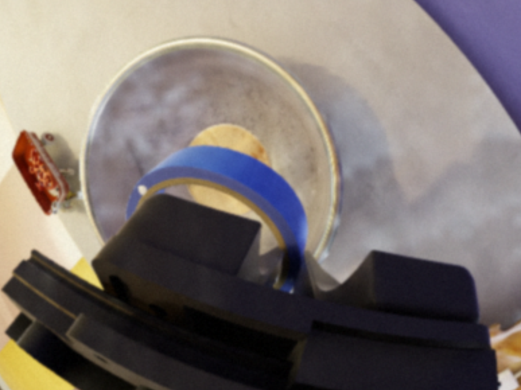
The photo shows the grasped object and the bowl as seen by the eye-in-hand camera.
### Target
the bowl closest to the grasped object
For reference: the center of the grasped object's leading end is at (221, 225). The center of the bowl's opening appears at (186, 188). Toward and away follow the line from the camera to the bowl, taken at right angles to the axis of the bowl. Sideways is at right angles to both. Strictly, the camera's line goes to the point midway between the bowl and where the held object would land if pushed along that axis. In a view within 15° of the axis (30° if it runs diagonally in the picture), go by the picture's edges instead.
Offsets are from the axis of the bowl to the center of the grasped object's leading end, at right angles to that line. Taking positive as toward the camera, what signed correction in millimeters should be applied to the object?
-20.4 mm
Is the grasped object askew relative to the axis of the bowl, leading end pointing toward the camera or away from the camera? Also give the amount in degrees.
Toward, 10°
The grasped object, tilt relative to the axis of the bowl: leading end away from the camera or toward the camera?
Toward
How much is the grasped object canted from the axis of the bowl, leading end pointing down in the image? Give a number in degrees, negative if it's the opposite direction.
-14
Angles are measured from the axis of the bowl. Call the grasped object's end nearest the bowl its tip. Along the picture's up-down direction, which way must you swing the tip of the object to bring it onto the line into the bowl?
Downward
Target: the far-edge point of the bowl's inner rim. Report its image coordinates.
(102, 239)
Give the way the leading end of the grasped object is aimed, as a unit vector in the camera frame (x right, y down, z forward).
[0.32, -0.33, 0.89]
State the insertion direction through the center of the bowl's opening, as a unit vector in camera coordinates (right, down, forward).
[0.33, -0.04, 0.94]
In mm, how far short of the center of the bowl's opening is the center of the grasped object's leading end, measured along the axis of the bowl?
23.6 mm
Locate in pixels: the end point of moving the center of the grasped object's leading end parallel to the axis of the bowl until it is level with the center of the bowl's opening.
(234, 213)
